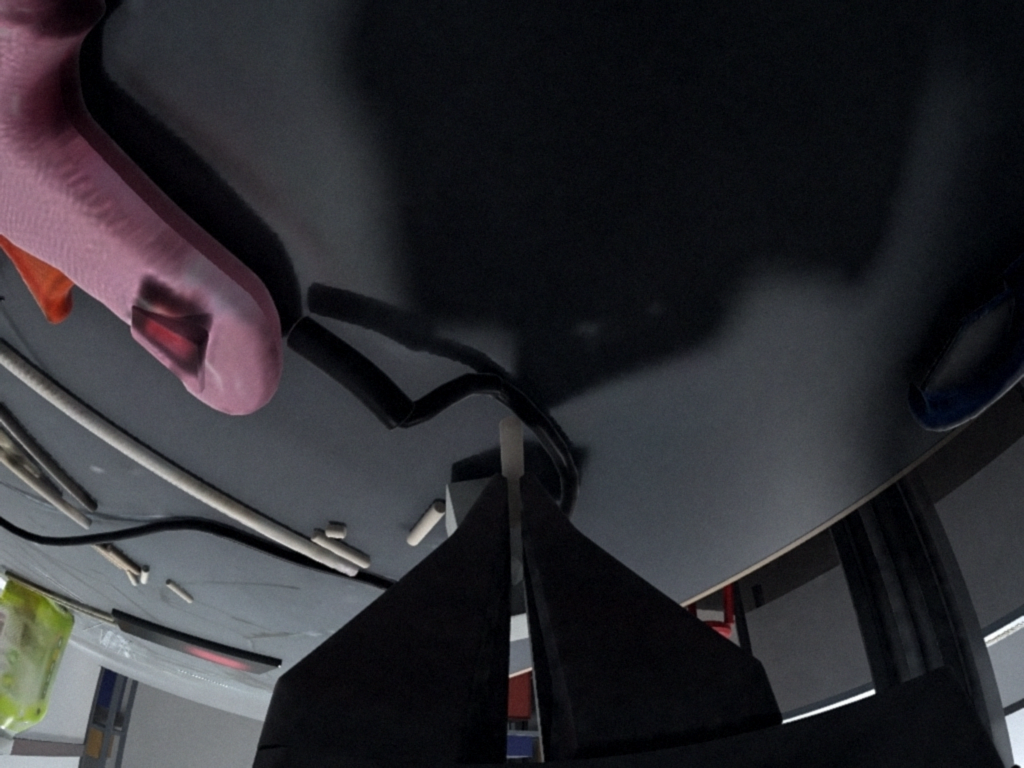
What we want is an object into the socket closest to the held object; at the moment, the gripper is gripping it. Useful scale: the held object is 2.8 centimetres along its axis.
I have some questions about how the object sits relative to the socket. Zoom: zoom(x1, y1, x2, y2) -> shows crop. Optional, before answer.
zoom(380, 370, 610, 600)
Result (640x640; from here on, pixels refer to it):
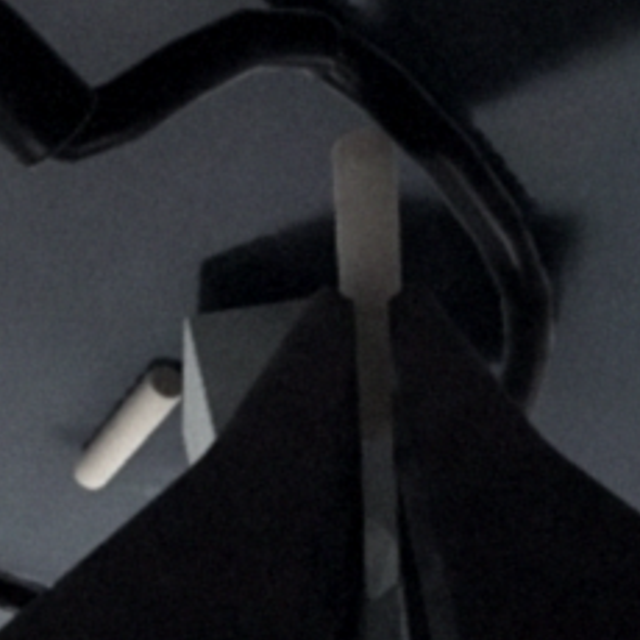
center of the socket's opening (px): (350, 558)
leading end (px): (376, 426)
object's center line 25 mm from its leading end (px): (365, 177)
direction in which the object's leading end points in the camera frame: [0.04, 0.88, 0.47]
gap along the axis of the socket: 19.5 mm
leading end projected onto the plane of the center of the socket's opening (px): (351, 523)
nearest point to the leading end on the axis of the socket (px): (375, 464)

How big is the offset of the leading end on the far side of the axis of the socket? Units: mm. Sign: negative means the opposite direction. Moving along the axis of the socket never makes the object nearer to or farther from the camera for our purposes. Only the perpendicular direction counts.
3.5

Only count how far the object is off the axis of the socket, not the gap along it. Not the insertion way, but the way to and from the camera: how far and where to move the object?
3.5 mm closer to the camera

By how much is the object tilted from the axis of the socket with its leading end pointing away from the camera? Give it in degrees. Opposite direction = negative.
-15

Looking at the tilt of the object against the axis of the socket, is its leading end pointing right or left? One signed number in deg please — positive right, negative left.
12

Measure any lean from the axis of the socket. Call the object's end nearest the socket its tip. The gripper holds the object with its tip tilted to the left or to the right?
The tip is tilted to the right.
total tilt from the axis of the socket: 19°
